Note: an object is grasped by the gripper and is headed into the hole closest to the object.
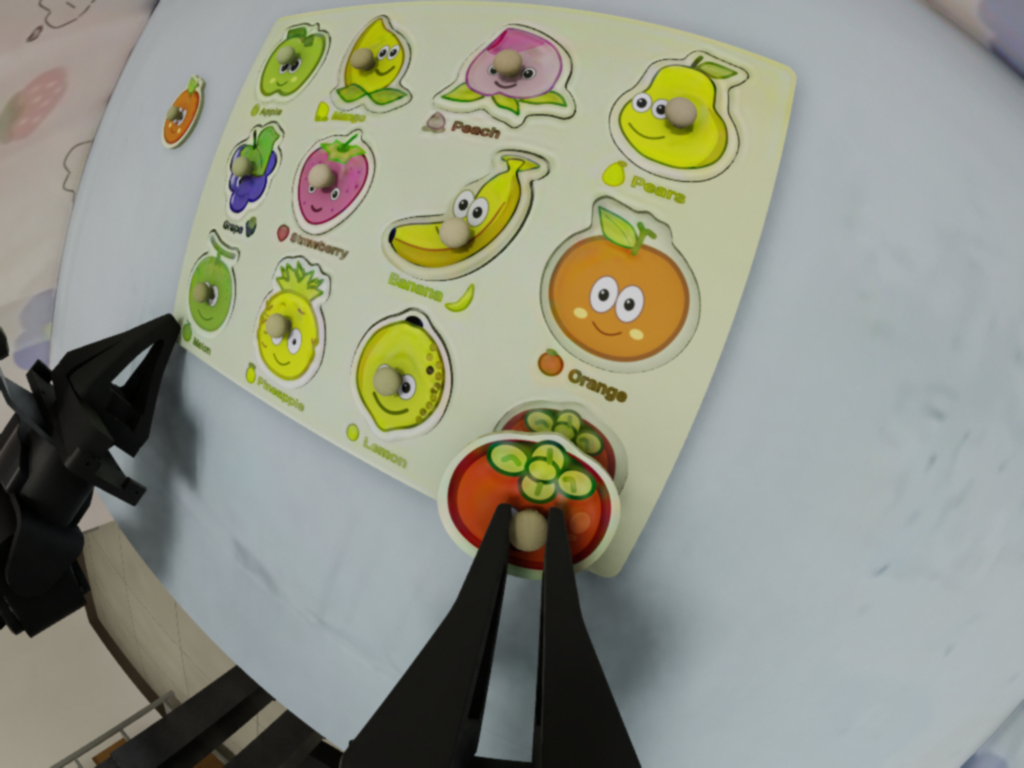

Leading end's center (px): (528,505)
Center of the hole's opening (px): (555,464)
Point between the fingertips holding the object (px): (530,512)
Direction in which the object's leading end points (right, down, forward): [0.10, -0.14, 0.99]
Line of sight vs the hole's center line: 19 deg
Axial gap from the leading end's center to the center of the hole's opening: 38.7 mm
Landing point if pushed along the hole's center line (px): (553,469)
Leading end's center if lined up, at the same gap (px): (530,499)
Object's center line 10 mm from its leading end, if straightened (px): (519,517)
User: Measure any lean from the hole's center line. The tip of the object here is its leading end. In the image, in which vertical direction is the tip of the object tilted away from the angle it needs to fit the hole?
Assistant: Up
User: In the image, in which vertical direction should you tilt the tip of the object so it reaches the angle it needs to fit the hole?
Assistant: Down
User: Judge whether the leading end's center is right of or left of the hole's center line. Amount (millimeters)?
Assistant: 0.6 mm left
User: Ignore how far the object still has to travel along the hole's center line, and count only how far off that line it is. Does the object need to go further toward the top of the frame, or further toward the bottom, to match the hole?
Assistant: Further toward the top
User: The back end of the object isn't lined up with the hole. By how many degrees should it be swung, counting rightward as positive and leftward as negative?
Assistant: -10°
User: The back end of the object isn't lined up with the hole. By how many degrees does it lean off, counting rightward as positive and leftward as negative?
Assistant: +10°
